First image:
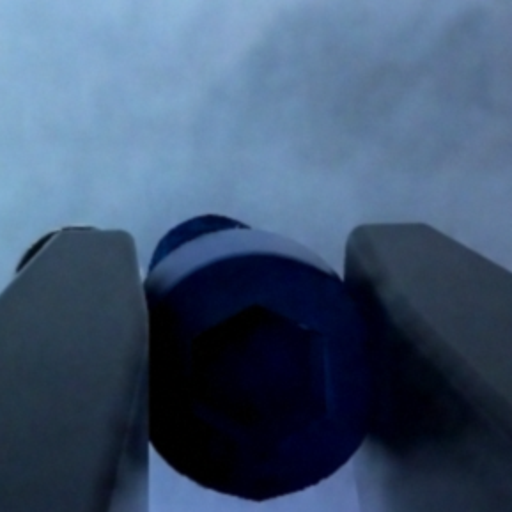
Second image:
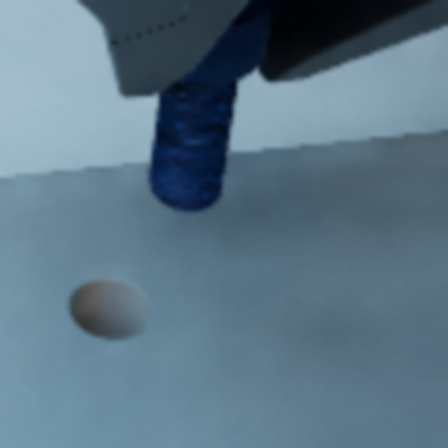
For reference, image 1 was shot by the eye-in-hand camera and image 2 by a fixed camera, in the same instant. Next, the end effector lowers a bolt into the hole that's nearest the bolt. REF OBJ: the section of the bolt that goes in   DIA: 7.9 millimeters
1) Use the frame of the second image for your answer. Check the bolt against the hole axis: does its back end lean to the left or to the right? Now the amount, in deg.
0.8° left

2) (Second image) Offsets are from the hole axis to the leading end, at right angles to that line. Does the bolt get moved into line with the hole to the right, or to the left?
left

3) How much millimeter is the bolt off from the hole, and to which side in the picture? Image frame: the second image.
6 mm to the right

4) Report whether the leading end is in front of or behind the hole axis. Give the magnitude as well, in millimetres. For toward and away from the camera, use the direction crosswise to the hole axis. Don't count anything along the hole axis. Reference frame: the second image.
6 mm behind

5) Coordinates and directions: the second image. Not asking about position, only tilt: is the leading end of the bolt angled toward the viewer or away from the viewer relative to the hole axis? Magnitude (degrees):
0.7° away

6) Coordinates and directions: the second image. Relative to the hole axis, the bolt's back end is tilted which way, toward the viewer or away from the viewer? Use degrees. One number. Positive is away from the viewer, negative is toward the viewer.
-0.7

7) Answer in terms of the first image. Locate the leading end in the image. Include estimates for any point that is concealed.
[210, 276]

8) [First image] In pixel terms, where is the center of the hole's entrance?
[78, 291]

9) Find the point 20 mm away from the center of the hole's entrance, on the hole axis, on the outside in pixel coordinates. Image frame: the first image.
[90, 351]

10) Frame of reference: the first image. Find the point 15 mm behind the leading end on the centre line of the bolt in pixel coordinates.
[232, 324]

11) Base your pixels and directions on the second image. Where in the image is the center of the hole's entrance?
[110, 308]

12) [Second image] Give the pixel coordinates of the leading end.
[184, 185]

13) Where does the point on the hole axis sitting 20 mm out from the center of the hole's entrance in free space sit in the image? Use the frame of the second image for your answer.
[128, 176]

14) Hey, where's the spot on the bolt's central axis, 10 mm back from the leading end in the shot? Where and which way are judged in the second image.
[194, 117]

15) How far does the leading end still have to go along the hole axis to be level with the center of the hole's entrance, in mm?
14 mm

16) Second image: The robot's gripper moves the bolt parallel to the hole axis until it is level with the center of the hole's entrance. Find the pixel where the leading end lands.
[170, 278]

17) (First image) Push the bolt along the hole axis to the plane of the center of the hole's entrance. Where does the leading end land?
[189, 240]

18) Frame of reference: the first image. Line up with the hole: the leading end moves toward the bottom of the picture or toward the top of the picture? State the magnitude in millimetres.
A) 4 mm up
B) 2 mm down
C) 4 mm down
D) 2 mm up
C

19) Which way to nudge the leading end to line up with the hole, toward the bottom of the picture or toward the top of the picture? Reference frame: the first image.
down
